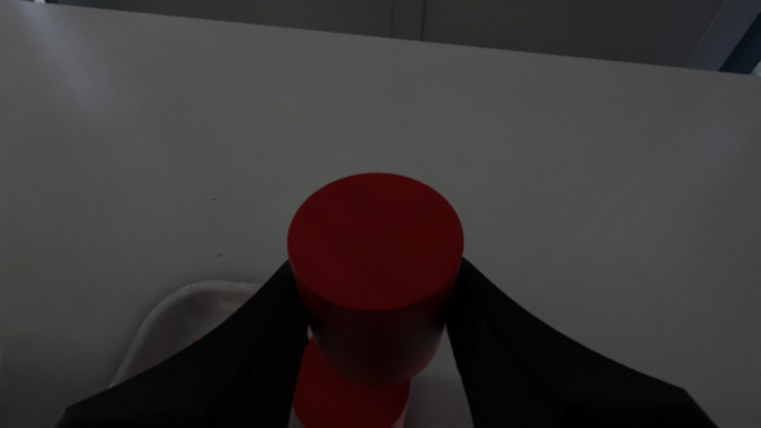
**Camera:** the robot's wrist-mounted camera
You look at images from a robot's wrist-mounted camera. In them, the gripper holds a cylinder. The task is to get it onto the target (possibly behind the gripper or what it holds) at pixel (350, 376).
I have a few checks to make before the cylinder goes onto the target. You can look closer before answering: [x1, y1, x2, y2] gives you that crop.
[260, 158, 530, 428]
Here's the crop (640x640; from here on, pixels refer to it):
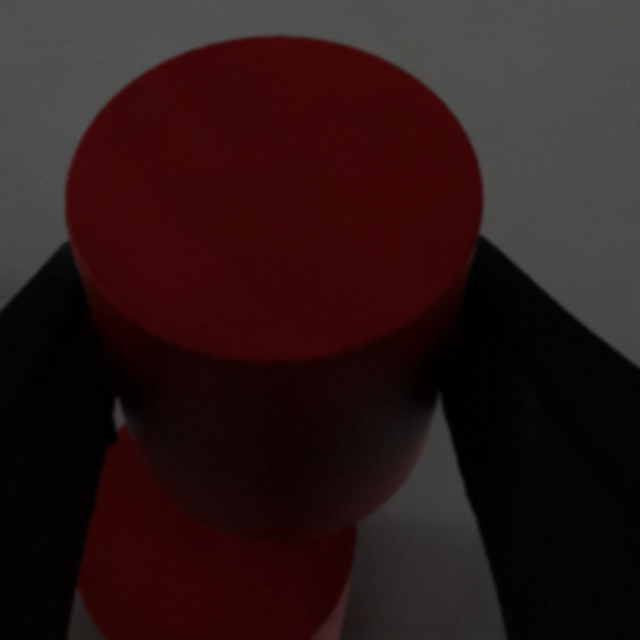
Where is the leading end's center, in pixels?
x=279, y=385
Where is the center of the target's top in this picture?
x=214, y=519
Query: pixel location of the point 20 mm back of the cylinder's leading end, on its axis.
x=277, y=314
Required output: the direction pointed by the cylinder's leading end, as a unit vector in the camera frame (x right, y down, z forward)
[0.01, 0.67, 0.74]
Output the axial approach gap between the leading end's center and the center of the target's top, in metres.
0.0225
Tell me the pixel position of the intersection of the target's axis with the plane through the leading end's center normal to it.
x=204, y=465
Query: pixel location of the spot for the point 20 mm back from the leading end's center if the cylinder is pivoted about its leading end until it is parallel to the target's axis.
x=278, y=318
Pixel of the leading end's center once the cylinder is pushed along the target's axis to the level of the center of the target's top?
x=280, y=444
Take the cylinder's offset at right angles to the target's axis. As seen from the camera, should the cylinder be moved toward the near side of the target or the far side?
near
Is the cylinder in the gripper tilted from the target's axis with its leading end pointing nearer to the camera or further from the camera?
Nearer
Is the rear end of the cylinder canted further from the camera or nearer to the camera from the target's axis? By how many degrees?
2 degrees further
